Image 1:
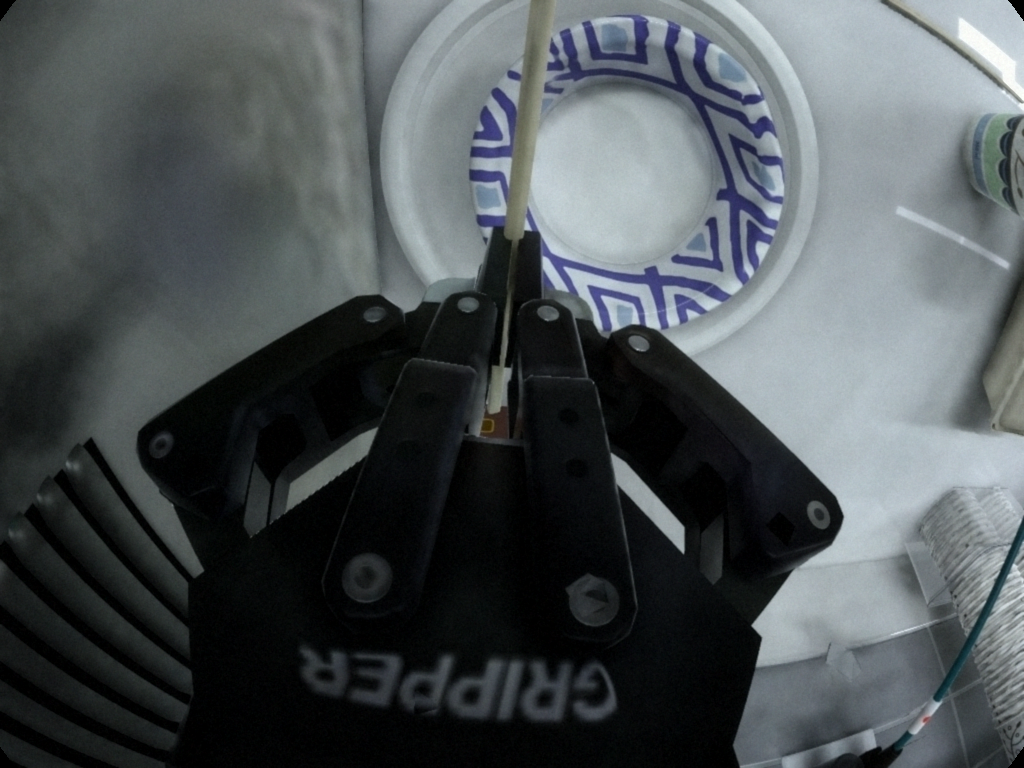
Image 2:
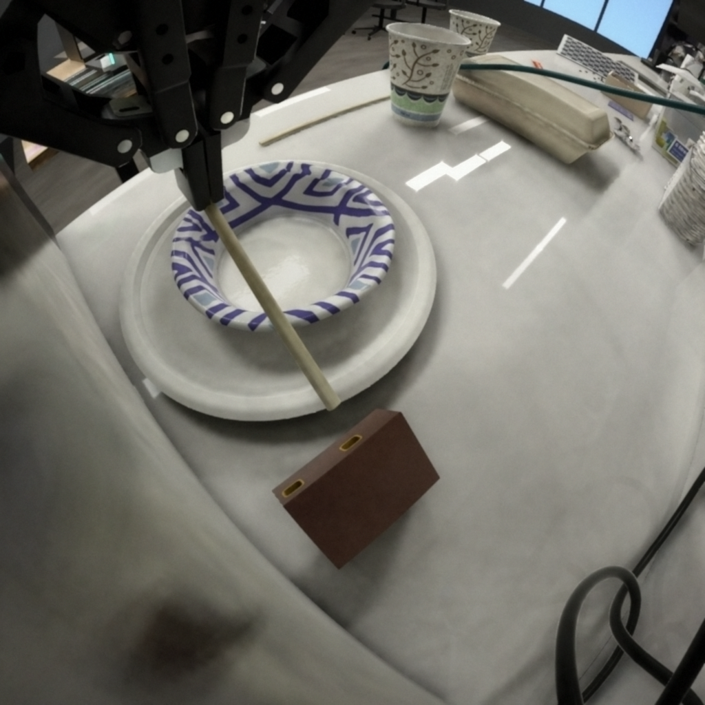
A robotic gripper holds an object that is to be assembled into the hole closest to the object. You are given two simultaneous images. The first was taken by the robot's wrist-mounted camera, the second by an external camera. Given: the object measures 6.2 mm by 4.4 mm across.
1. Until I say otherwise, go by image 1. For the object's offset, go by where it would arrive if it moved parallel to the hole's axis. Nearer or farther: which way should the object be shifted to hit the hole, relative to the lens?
Nearer
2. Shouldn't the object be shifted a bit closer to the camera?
Yes
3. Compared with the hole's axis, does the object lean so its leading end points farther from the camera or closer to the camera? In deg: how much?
closer, 1°
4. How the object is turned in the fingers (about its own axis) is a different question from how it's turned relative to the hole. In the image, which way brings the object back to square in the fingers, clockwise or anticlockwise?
clockwise
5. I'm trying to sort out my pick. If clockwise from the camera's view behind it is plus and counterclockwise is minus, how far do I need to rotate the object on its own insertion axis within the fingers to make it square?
21°
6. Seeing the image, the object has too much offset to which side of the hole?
The right
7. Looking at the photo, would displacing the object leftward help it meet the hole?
Yes
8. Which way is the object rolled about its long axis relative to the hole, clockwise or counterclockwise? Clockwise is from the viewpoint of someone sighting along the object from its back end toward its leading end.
counterclockwise
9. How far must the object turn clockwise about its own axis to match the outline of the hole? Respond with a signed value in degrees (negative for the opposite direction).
20
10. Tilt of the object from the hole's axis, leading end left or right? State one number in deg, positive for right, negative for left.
1
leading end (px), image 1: (493, 409)
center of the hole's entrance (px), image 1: (484, 425)
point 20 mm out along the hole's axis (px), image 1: (486, 411)
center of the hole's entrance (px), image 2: (350, 442)
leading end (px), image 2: (334, 406)
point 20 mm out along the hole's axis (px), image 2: (324, 403)
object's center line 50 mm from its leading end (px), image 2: (268, 303)
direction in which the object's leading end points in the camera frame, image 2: [0.52, 0.84, 0.16]
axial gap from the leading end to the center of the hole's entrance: 16 mm
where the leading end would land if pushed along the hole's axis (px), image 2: (354, 436)
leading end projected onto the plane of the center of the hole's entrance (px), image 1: (492, 420)
